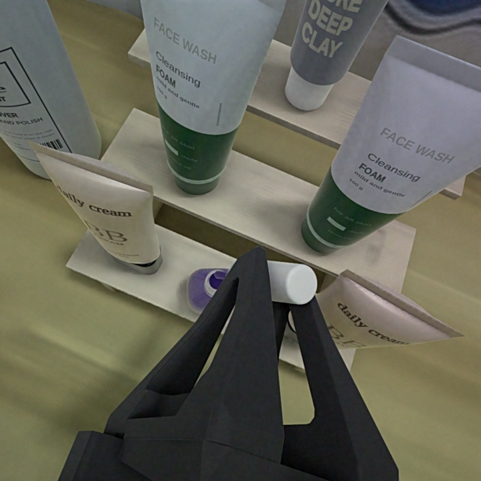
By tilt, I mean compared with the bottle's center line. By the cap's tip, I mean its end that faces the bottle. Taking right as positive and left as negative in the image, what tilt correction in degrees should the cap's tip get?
23°

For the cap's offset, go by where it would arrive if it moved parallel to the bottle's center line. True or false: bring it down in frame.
True

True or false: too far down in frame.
False

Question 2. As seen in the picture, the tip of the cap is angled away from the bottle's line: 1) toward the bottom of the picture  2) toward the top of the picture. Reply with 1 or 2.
2

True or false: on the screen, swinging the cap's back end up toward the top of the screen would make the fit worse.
False

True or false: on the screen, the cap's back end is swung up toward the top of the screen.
False

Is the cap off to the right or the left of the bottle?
It's off to the left.
